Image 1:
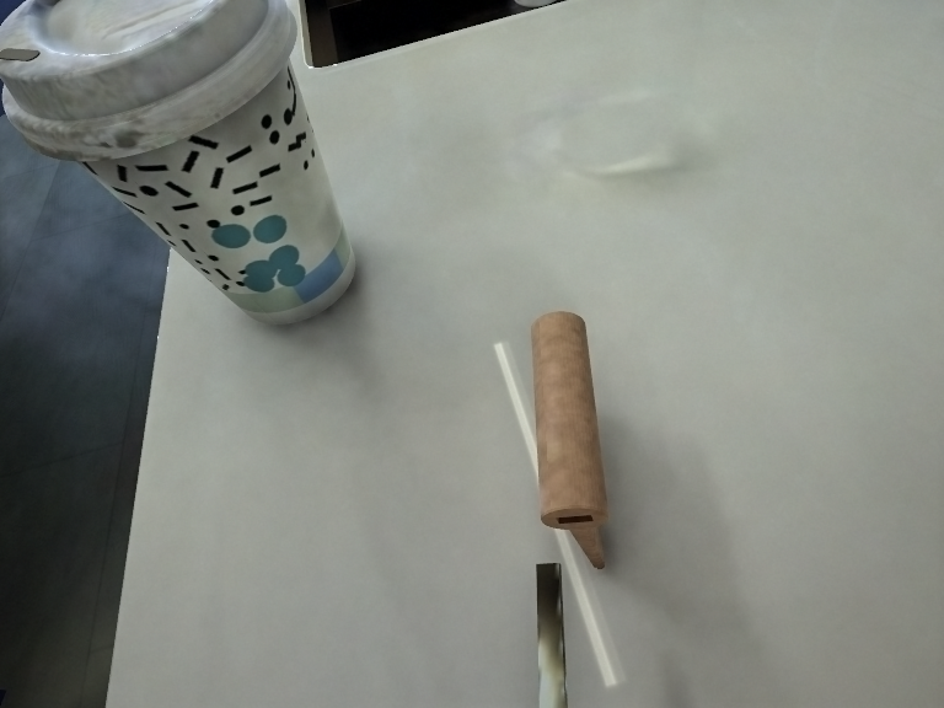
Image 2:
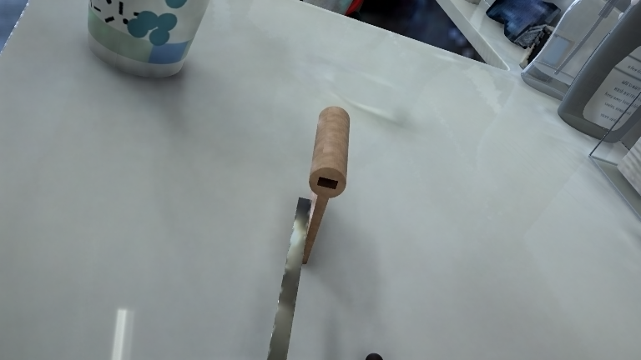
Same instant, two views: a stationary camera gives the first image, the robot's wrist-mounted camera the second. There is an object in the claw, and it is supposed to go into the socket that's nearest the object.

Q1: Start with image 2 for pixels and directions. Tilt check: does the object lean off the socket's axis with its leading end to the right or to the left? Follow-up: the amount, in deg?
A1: 0.7° right

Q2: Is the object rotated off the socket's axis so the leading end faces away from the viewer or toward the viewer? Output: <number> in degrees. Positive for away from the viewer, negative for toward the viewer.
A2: 2.1

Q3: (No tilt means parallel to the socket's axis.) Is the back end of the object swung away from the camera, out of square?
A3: No

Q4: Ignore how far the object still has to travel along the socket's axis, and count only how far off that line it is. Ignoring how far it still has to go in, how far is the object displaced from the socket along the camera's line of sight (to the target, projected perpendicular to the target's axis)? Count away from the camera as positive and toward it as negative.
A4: +4.5 mm
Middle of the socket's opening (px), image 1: (574, 519)
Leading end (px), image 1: (548, 564)
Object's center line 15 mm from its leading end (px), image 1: (550, 630)
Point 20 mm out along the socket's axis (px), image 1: (582, 606)
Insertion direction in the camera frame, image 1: [0.02, -0.82, 0.57]
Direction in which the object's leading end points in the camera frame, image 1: [0.05, -0.80, 0.60]
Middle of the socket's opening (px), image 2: (327, 183)
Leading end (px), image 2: (305, 200)
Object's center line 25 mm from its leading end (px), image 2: (299, 234)
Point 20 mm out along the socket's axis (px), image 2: (324, 209)
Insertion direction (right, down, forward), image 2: [0.07, -0.55, 0.83]
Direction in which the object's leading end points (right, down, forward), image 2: [0.08, -0.52, 0.85]
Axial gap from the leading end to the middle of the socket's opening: 0.89 cm
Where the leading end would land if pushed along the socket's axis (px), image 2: (306, 188)
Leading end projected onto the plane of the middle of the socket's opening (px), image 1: (546, 528)

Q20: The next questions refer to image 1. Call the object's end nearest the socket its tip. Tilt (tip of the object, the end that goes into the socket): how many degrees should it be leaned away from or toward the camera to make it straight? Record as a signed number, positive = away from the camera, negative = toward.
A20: -1.9°
